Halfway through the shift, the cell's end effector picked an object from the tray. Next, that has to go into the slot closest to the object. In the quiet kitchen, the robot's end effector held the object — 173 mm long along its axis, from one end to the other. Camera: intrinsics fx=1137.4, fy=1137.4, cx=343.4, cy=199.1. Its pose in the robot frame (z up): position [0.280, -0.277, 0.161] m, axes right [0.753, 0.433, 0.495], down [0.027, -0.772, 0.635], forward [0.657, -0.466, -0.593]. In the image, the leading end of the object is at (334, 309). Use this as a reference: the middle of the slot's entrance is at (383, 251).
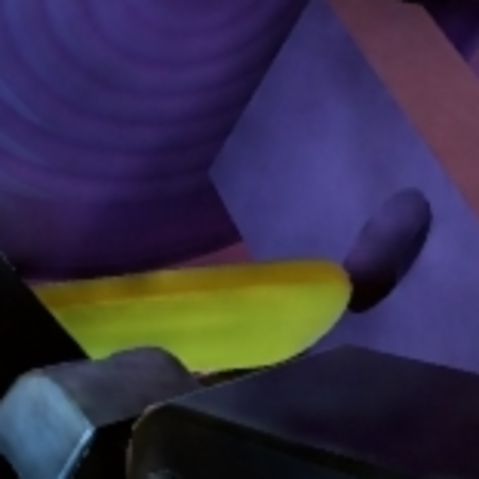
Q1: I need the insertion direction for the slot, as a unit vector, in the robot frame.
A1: [1.00, 0.00, 0.00]

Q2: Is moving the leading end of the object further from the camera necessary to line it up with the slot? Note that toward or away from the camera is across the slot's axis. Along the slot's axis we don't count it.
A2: no

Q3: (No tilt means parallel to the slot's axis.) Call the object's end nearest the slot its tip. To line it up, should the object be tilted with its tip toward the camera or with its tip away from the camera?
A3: Tilt it 6° with its tip toward the camera.

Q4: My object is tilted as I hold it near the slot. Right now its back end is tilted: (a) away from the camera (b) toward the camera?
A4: b

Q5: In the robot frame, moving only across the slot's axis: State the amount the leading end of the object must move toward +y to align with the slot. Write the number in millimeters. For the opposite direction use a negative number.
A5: 8.2

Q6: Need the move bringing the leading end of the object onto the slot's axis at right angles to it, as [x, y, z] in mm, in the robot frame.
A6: [0.0, 8.2, -5.3]

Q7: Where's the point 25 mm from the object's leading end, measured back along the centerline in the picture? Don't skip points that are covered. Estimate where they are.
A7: (219, 317)

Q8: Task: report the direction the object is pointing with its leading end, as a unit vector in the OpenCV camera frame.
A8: [0.68, 0.02, 0.73]

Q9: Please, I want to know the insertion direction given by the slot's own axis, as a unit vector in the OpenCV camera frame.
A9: [0.75, 0.03, 0.66]

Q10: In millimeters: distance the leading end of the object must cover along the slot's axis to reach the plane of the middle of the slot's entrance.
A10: 9.7 mm

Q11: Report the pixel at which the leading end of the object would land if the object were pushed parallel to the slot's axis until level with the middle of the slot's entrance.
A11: (377, 307)
